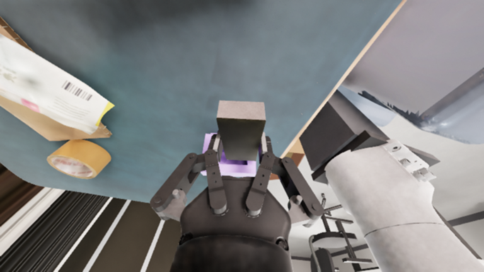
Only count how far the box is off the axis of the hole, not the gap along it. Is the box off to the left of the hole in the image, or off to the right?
It's off to the right.
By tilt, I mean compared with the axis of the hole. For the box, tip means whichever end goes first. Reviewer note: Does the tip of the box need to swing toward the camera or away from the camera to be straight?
The tip needs to swing 3° away from the camera.
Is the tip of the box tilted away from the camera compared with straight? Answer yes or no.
no
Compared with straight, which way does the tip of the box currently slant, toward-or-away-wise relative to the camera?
Toward the camera
